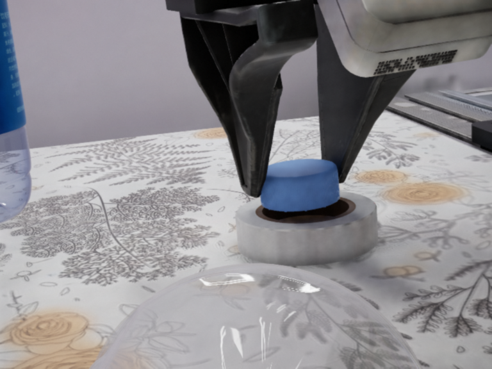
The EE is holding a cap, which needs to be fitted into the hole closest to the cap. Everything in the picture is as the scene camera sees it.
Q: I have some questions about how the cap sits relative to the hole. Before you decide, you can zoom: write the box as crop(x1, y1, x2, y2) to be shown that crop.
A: crop(220, 100, 390, 270)
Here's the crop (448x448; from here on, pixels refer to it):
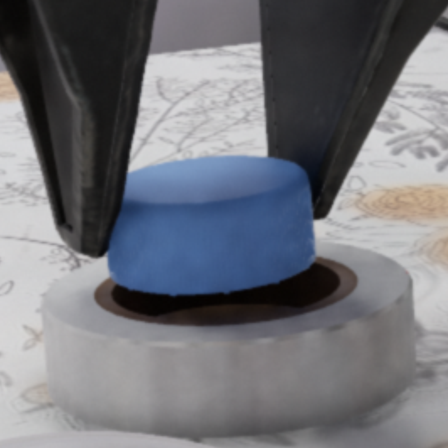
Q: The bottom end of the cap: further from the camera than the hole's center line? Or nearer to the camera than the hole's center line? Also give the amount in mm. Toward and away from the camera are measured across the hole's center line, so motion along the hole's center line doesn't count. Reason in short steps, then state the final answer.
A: Leading end at (212, 265), hole at (225, 286)
Gap along the axis ≈ 3.3 mm
Pushed straight in, it lands at (213, 285)
Its miss has a component of 1.5 px further from the camera
Scale that way ≈ 1.79 px/mm
Offset = 1.5 / 1.79 = 0.8 mm
Answer: further, 0.8 mm
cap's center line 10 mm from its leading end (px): (206, 203)
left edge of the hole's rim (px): (111, 293)
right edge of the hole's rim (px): (340, 279)
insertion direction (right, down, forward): [0.08, 0.97, 0.25]
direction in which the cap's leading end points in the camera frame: [0.10, 0.96, 0.25]
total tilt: 2°
